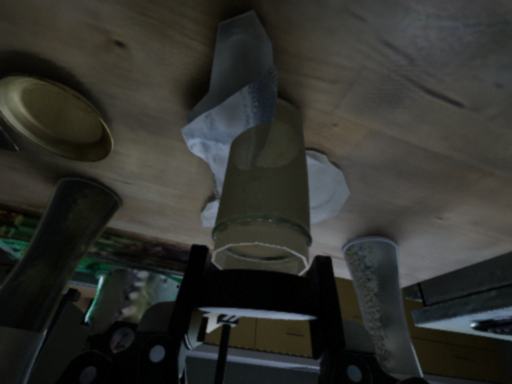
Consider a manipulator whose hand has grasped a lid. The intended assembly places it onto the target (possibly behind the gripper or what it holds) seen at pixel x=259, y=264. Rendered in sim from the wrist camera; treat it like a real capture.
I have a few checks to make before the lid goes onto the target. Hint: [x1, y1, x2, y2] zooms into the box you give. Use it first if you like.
[180, 180, 360, 360]
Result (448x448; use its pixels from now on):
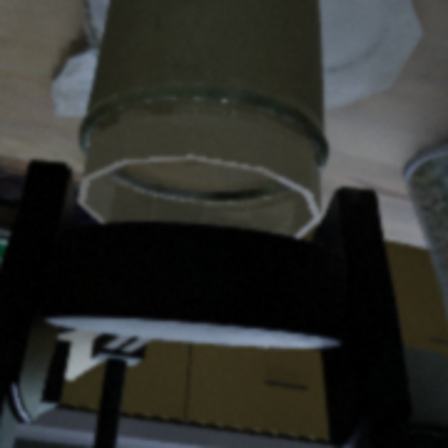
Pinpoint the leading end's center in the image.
(197, 251)
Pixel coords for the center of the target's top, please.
(197, 210)
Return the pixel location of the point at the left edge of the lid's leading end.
(54, 239)
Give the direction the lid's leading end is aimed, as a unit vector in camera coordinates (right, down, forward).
[0.08, -0.87, 0.49]
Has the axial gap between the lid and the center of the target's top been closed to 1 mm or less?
no
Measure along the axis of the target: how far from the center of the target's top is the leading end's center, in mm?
7 mm
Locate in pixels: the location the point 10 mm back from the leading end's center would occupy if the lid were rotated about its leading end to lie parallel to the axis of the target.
(192, 311)
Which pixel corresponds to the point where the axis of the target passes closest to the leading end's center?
(193, 251)
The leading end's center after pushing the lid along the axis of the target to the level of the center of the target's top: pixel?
(200, 211)
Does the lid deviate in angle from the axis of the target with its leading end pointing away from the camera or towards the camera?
towards
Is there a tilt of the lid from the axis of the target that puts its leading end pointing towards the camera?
yes
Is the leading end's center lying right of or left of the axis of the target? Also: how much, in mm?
1 mm right
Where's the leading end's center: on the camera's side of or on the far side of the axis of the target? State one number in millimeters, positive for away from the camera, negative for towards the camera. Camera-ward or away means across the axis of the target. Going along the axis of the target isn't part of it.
0
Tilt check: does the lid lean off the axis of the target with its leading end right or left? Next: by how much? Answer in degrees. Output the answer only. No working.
0°
